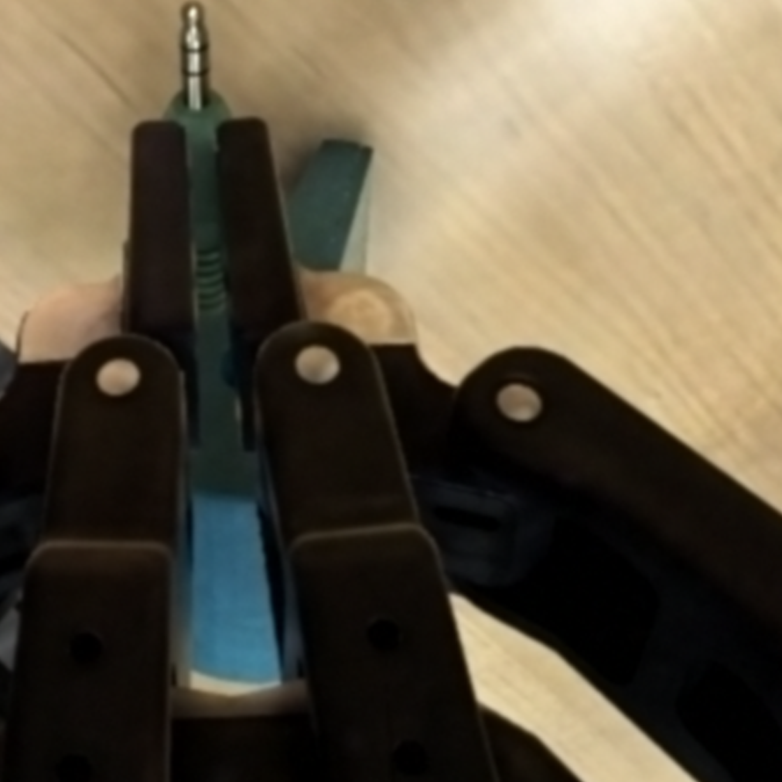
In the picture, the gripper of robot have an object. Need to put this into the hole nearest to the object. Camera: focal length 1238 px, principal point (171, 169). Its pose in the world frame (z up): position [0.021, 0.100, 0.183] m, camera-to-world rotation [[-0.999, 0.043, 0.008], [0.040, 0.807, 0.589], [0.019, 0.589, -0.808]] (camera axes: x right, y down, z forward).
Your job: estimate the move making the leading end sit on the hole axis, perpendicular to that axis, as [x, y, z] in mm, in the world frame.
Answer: [-6.2, 0.0, 4.7]
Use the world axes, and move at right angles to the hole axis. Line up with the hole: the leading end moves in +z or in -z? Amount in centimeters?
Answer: +z, 0.47 cm
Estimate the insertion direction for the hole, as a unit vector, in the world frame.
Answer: [0.00, 1.00, 0.00]
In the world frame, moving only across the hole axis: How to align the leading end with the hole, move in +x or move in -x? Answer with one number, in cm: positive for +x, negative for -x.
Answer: -0.62
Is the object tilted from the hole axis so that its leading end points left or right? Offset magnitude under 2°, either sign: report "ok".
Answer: ok
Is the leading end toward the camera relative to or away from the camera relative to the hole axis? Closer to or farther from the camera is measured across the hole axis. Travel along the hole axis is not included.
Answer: away
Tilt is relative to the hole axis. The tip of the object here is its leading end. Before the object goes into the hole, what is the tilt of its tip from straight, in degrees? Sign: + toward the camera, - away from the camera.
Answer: -5°
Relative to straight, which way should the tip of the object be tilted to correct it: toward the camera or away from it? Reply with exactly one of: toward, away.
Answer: toward
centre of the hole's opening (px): (252, 367)
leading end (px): (206, 302)
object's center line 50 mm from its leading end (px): (192, 8)
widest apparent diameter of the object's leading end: 40 px
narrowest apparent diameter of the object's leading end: 29 px
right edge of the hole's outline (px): (287, 366)
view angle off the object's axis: 43°
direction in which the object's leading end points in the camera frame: [0.05, 0.75, 0.66]
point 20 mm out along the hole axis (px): (252, 260)
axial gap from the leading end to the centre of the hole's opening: 0.86 cm
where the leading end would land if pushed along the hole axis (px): (208, 345)
